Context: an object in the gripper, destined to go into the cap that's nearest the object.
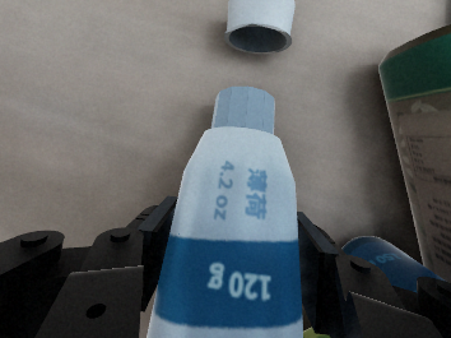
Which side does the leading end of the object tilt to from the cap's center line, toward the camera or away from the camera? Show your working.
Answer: If it were straight, the object would be seen about 81° from end-on
It's seen about 62° from end-on
Its rear end leans 81 - 62 = 19° toward the camera, so its leading end points away from the camera
Answer: away
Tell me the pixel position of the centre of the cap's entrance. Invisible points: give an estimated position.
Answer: [257, 41]
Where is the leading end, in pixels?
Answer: [245, 101]
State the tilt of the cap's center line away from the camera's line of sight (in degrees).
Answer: 65
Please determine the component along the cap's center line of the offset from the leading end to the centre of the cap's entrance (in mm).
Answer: 36.8
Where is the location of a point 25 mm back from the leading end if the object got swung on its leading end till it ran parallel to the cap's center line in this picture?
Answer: [240, 146]
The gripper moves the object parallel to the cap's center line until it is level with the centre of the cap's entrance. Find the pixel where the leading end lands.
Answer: [252, 39]
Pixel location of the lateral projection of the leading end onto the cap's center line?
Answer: [250, 102]
